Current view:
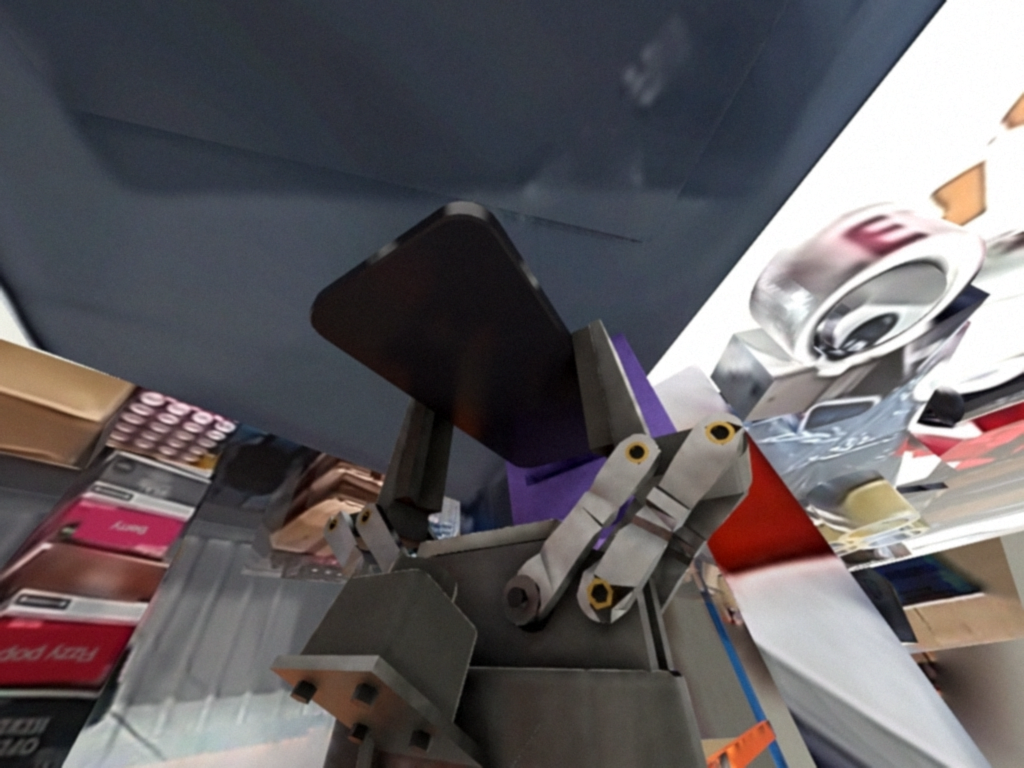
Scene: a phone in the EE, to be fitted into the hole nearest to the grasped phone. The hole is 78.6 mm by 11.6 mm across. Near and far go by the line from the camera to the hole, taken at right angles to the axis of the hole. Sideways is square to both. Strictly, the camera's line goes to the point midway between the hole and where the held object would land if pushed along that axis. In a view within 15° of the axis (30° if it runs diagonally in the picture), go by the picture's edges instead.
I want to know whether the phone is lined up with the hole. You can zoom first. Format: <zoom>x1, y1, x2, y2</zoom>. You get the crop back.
<zoom>340, 140, 760, 560</zoom>
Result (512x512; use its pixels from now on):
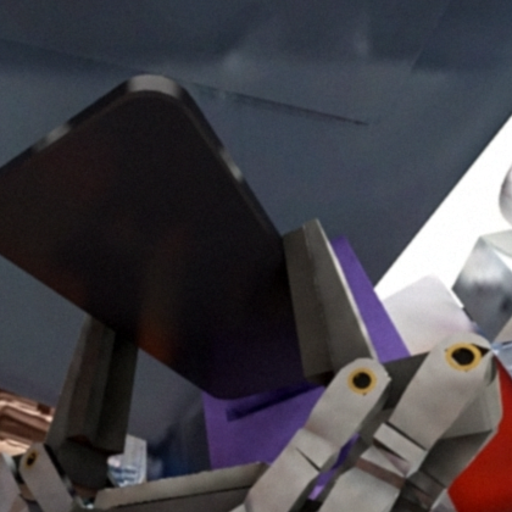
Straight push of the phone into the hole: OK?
Not yet. Tilt the phone's tail end 2° to the far side, pivoting on its leading end. Twist it 8° counterclockwise, as seen from its tail end. Shift the phone 1.7 mm left. Then slide it straight in.
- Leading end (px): (284, 379)
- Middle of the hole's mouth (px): (288, 388)
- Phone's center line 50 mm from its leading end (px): (240, 337)
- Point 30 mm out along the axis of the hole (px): (264, 364)
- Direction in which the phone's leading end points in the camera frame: [0.51, 0.51, 0.69]
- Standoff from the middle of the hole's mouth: 8.8 mm
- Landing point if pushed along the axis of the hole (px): (290, 386)
